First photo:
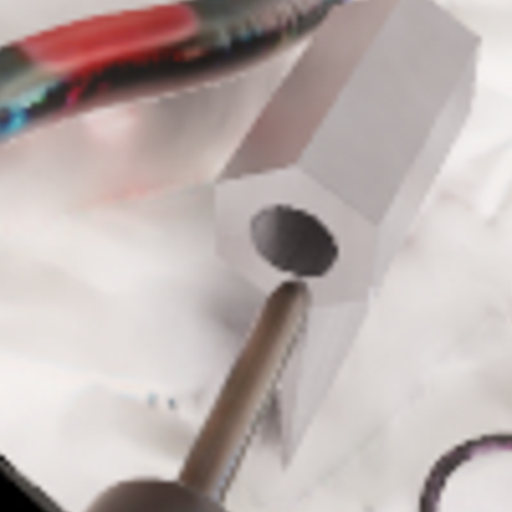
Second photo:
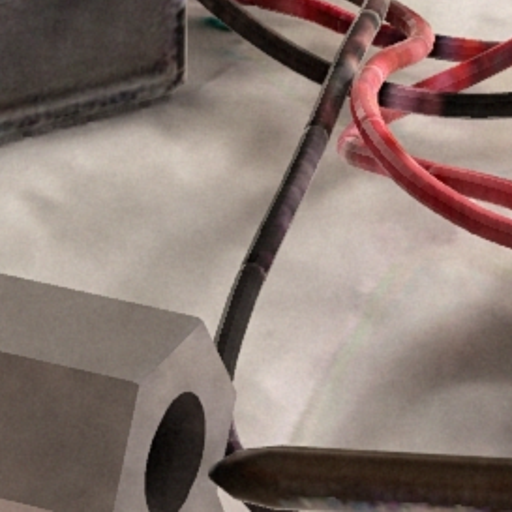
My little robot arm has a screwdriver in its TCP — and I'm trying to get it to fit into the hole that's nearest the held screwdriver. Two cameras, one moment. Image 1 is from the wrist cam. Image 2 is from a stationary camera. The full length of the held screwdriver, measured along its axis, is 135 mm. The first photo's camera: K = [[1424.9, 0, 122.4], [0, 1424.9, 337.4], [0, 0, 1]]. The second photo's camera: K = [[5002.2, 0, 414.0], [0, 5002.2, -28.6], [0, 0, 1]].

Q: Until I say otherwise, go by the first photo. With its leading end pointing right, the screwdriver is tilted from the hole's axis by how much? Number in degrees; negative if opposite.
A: -1
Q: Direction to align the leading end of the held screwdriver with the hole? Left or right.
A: left
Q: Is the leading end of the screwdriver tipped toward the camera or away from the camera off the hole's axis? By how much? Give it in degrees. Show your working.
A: Leading end at (300, 282)
30 mm back along its center line: (227, 420)
If it were straight, that would be at (209, 439)
The difference has a component of 23.6 px toward the camera
At about 4.9 px/mm, that's 23.6 / 4.9 = 4.8 mm
Its rear end leans asin(4.8 / 30) = 9° that way, so its leading end points away from the camera
So: away, 9°
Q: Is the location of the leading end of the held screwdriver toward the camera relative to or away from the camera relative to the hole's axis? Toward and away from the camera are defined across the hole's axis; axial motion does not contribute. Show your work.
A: The first photo: leading end at (300, 282), hole at (292, 242)
The second photo: leading end at (211, 472), hole at (175, 456)
Let g be the gap along the axis, d the offset away from the first photo's camera, and s the offset to the right in the first photo
s ≈ 3.6 mm
In the first photo it looks 4.1 mm out along the axis: 0.72 g + 0.69 d - 0.01 s = 4.1
In the second photo it looks 0.7 mm across the axis (down is positive): 0.72 d - 0.69 s = 0.7
Solving: g = 1.5 mm, d = 4.4 mm
So: away
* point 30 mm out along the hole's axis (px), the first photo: (199, 397)
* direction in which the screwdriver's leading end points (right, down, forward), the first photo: [0.38, -0.58, 0.73]
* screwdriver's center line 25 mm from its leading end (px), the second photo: (449, 491)
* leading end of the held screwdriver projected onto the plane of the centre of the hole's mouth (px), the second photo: (197, 469)
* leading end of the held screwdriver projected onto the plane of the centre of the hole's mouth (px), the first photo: (304, 274)
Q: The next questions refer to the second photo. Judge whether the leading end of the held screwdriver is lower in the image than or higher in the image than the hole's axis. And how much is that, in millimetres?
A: lower, 0.7 mm
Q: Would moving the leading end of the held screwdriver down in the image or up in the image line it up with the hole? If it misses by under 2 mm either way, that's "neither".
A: neither
